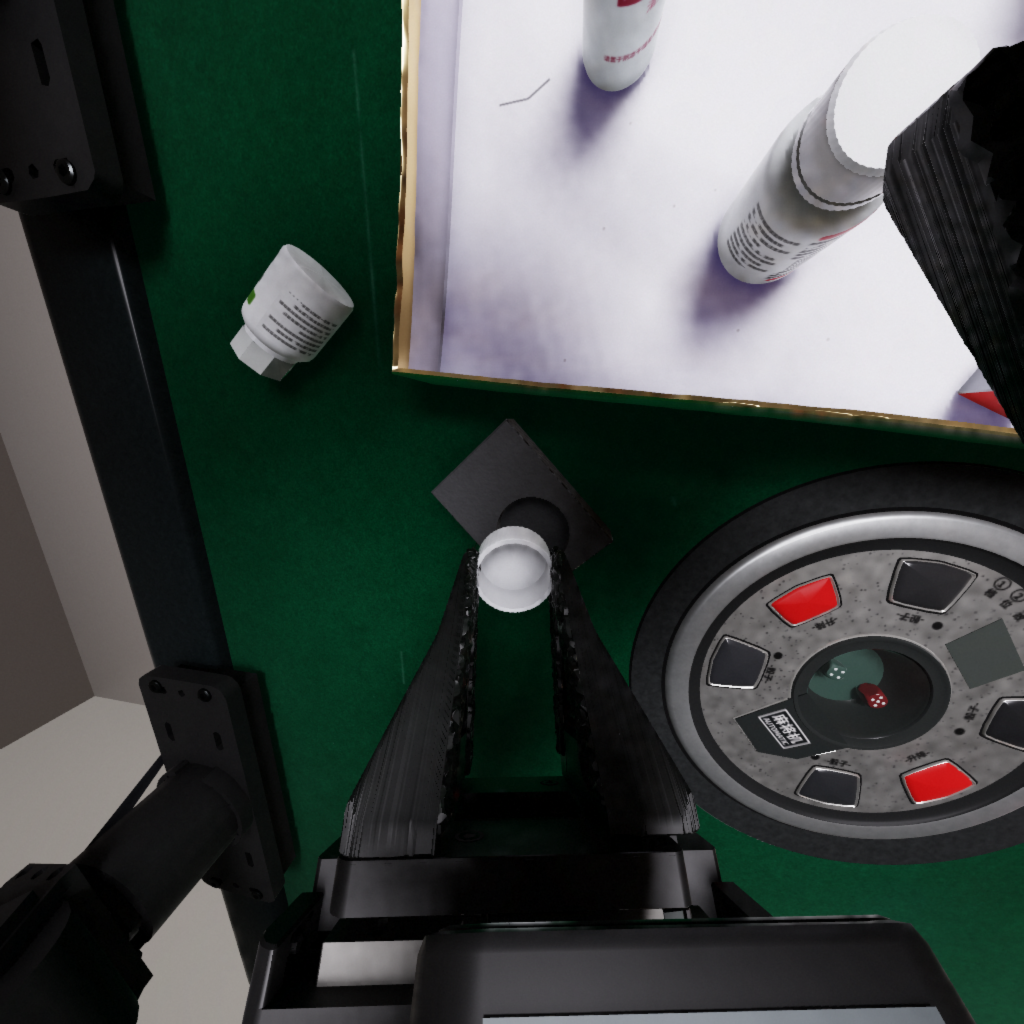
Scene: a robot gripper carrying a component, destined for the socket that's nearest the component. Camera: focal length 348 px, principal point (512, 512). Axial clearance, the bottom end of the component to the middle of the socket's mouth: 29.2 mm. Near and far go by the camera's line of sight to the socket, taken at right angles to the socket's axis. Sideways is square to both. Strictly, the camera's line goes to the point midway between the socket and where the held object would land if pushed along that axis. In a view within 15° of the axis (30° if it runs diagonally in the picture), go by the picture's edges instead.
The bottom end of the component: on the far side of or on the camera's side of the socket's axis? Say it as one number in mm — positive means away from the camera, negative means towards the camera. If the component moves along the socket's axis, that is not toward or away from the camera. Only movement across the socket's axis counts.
3

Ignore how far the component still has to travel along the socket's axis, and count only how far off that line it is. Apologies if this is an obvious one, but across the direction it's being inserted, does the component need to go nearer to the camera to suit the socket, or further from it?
nearer

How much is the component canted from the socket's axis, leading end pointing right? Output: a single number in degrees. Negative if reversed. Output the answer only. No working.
-11

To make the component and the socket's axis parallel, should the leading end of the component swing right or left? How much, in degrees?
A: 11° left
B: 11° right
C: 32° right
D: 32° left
B

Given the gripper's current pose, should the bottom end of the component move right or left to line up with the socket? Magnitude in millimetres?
3 mm right

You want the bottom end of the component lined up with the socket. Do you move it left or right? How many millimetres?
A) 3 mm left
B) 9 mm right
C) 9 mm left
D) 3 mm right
D

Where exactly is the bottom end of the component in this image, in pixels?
(513, 559)

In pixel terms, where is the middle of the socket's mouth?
(532, 533)

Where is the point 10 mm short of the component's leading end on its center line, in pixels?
(513, 570)

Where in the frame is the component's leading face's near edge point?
(527, 527)

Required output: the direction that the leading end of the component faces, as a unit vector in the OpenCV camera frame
[0.00, -0.30, 0.95]

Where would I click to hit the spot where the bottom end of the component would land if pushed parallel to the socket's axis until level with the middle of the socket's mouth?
(524, 536)

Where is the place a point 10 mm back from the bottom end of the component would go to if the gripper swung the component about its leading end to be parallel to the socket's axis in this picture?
(509, 568)

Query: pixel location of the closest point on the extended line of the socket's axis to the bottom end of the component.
(523, 554)

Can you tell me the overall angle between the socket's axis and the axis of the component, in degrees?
11
